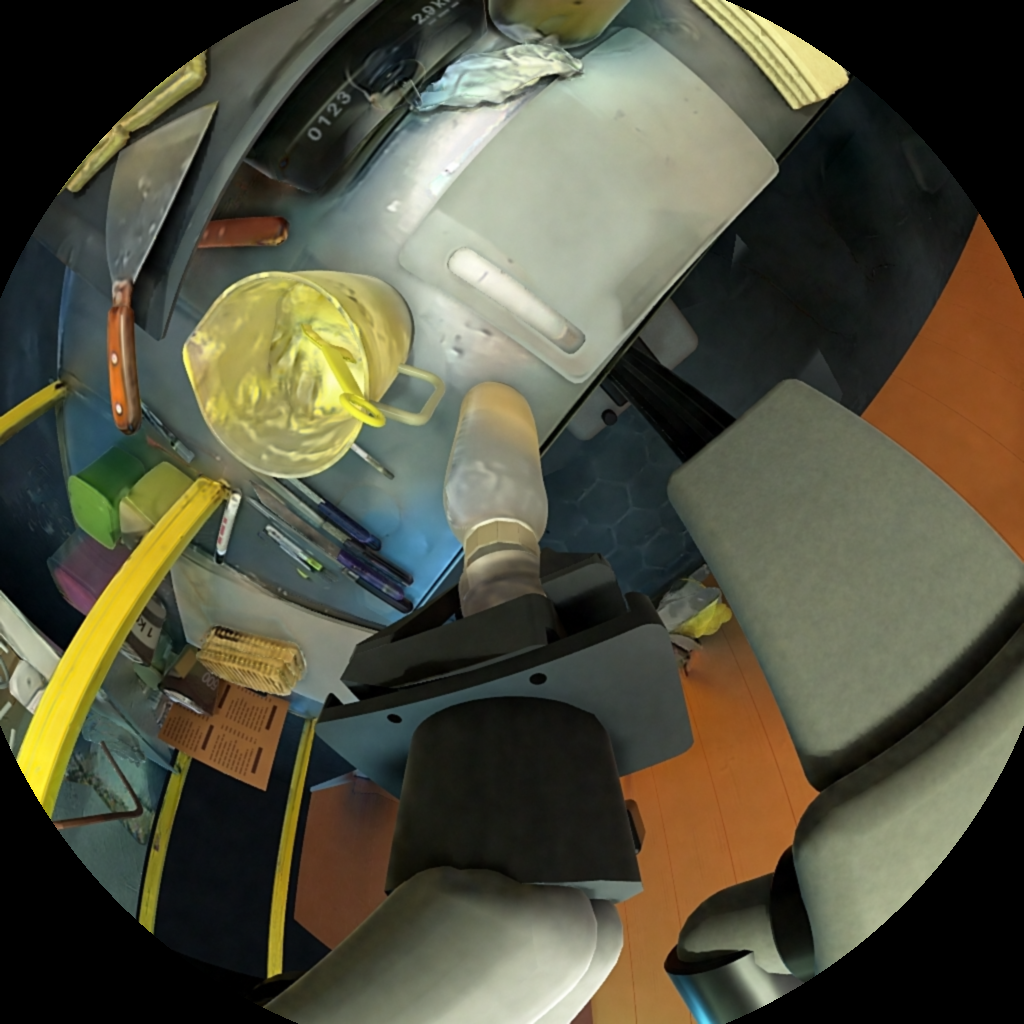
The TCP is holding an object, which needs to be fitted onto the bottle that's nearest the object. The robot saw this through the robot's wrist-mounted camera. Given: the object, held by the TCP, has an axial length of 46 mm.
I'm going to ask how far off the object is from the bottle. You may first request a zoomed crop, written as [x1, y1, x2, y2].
[420, 510, 570, 660]
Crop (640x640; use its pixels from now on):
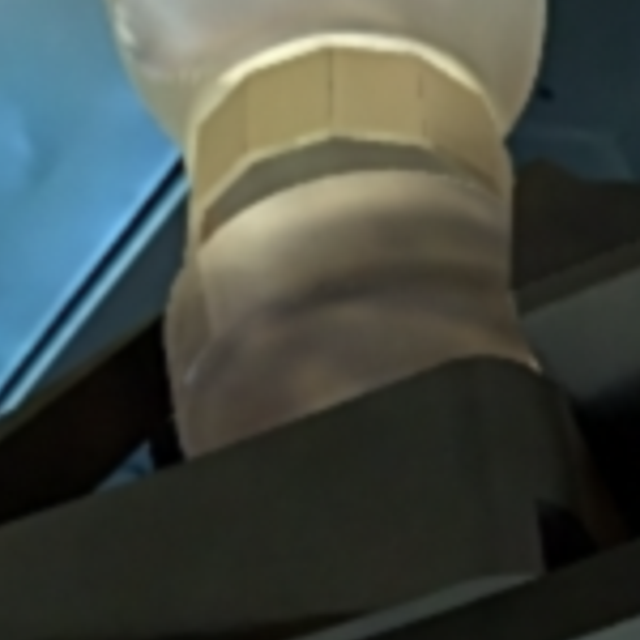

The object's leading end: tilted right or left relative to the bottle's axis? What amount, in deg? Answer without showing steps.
5° left

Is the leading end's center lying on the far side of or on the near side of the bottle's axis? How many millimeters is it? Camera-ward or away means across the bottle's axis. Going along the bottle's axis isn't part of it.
0.0 mm

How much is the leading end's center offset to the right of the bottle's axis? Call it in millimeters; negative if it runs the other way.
0.3

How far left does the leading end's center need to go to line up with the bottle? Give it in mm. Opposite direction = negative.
0.3

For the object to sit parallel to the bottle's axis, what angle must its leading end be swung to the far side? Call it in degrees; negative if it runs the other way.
1
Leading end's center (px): (357, 306)
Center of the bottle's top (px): (352, 256)
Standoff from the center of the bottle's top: 8.0 mm
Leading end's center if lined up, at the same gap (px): (354, 306)
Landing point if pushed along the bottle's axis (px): (355, 256)
